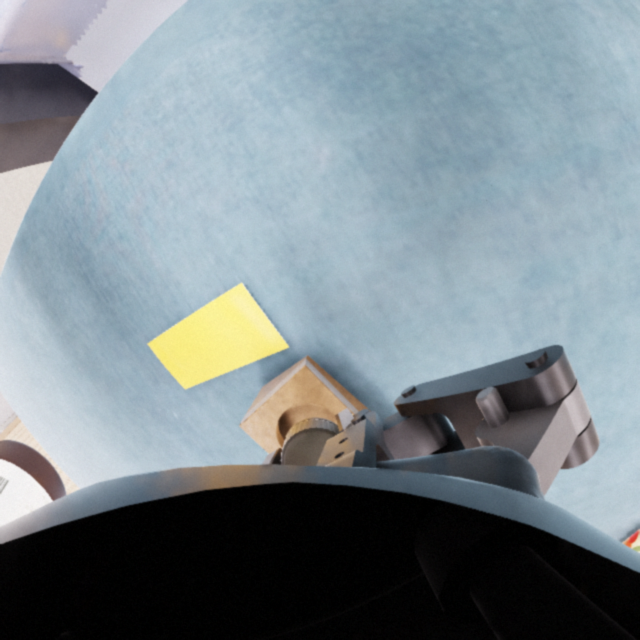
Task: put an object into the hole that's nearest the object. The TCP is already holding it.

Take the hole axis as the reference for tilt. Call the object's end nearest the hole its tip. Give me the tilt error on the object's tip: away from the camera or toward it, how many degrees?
Away from the camera, 9°

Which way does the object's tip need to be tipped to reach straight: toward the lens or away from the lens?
Toward the lens, by 9°.

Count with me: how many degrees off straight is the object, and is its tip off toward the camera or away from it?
9 degrees, away from the camera.

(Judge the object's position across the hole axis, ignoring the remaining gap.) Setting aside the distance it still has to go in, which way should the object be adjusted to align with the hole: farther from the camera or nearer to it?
Farther

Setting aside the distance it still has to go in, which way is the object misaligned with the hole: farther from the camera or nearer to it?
Nearer

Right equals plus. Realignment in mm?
-3.9 mm

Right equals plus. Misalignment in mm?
3.9 mm
